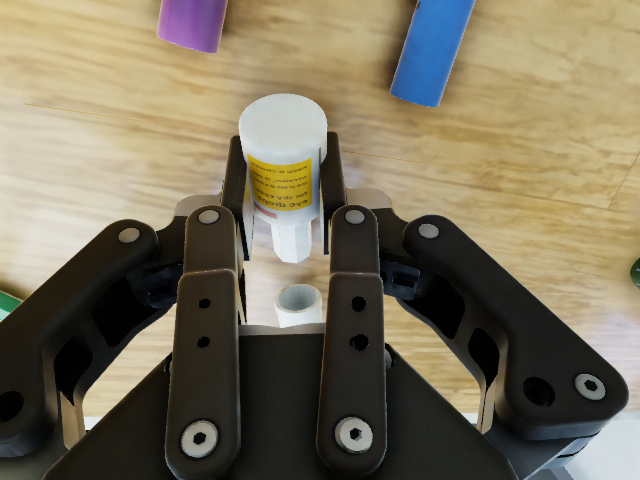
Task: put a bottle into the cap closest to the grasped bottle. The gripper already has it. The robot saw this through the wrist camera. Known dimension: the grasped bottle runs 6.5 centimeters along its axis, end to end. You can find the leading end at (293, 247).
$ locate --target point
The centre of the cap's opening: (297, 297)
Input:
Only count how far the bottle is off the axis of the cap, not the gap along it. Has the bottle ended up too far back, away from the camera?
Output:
Yes

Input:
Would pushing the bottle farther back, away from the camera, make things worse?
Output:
Yes

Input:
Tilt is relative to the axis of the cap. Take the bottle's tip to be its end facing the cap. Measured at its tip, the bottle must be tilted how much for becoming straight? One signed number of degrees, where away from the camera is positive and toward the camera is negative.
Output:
-24°

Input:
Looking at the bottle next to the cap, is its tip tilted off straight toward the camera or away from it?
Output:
Its tip is tilted off away from the camera.

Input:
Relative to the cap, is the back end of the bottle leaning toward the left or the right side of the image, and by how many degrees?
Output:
Toward the right side, 2 degrees

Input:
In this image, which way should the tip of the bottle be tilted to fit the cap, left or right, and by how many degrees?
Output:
Right, 2 degrees

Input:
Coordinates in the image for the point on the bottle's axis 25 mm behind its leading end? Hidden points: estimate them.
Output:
(289, 208)

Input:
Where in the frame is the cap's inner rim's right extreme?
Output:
(317, 294)

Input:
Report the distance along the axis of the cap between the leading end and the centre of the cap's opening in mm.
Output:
20 mm

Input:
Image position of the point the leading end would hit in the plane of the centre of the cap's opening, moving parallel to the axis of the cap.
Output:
(298, 288)
